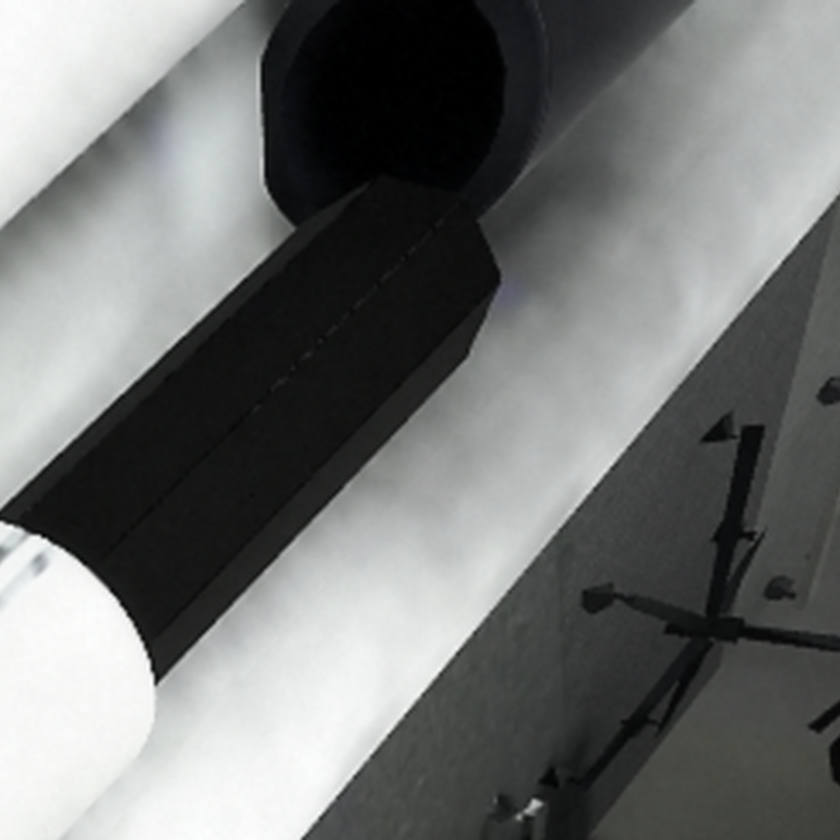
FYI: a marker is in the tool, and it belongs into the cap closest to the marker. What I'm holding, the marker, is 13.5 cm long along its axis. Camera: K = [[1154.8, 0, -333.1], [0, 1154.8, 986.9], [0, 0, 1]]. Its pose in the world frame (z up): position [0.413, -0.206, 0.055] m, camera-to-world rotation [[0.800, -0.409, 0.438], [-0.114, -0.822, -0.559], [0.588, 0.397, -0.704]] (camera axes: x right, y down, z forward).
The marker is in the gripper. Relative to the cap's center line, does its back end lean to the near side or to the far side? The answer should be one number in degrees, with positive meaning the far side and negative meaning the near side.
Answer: -1
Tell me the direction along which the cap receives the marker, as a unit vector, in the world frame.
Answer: [0.93, 0.36, 0.00]
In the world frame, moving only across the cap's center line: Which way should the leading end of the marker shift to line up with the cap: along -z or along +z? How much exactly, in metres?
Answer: 0.0076 m -z
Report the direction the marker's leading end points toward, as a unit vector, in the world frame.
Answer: [0.93, 0.35, -0.03]
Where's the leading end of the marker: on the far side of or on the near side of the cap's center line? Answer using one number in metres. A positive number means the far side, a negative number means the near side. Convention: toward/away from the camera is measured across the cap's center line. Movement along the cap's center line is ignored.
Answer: -0.0026
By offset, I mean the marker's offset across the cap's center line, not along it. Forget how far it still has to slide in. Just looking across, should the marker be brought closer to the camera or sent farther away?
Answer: farther away
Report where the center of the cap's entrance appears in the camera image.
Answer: (388,108)
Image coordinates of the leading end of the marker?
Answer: (384,290)
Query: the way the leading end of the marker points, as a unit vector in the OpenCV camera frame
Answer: [0.69, -0.68, 0.23]
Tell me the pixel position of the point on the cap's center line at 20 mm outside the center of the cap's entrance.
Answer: (213,267)
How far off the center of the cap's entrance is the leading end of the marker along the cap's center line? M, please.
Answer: 0.0137 m
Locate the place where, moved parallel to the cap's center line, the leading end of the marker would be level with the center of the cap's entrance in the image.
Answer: (500,178)
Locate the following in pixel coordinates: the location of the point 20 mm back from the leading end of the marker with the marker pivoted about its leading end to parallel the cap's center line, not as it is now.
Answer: (197,469)
